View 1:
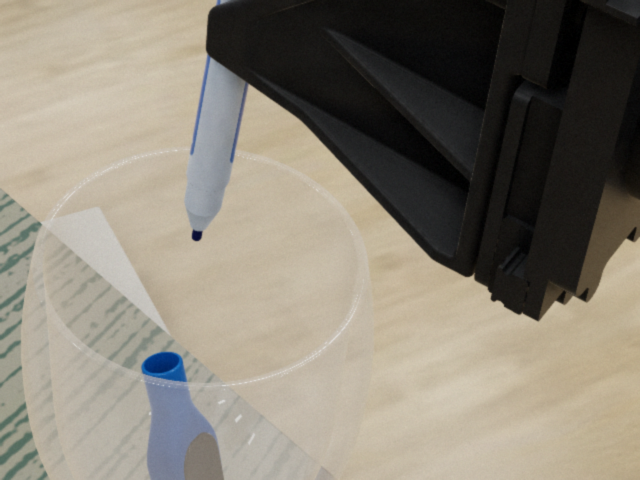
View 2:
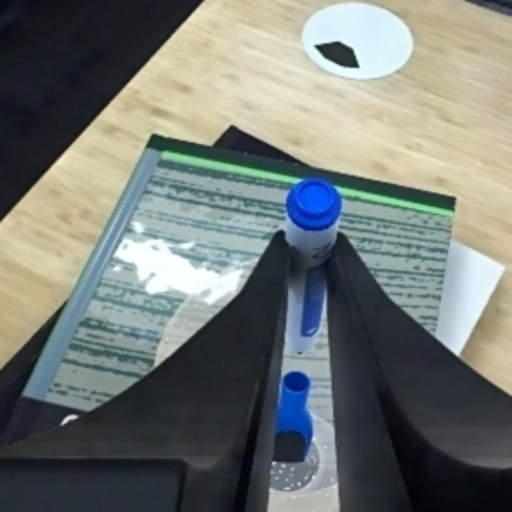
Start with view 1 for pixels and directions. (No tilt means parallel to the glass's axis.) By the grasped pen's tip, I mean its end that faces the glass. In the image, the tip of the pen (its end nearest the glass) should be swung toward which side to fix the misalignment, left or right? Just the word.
right
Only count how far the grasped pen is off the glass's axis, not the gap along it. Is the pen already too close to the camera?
No
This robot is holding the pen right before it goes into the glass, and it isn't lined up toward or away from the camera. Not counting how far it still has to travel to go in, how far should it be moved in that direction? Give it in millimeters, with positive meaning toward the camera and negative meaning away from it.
+5.8 mm
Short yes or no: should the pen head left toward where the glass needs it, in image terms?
No
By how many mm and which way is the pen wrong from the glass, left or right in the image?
1.5 mm left
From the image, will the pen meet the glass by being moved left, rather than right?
No
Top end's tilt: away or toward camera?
toward
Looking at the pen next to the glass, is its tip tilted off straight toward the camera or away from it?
Its tip is tilted off away from the camera.
